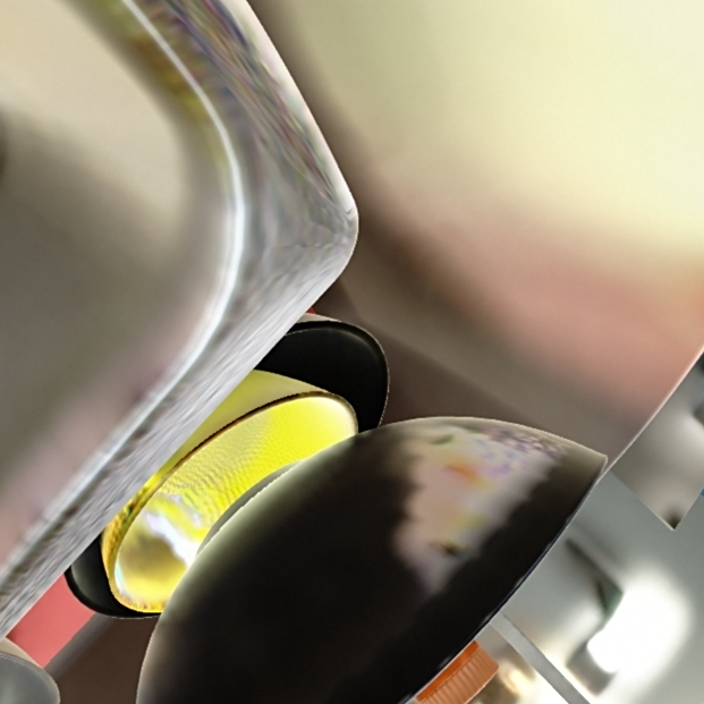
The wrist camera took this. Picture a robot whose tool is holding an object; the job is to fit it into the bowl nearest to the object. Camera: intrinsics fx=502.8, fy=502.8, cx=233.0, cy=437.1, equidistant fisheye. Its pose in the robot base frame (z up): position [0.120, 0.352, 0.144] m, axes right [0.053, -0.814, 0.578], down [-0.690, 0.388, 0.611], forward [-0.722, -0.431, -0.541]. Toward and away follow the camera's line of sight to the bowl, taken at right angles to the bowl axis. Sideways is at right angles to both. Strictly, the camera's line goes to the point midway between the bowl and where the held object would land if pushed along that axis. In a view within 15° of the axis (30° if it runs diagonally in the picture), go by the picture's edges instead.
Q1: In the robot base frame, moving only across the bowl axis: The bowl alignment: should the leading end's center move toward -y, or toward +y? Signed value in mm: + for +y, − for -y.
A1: -0.4

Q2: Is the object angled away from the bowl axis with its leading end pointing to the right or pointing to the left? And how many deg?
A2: Left, 1°

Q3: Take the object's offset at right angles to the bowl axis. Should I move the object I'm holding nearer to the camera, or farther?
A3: I should move it farther.

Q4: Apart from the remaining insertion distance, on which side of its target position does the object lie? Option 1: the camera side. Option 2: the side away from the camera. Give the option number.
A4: 1

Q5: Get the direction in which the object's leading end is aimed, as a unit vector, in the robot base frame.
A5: [-0.01, 0.02, -1.00]

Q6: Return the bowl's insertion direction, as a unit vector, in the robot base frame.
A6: [0.00, 0.00, -1.00]
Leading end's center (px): (266, 528)
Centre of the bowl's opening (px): (244, 516)
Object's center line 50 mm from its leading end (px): (364, 633)
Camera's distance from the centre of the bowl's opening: 18.8 cm
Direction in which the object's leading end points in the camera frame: [-0.60, -0.60, 0.54]
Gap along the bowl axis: 12.7 mm
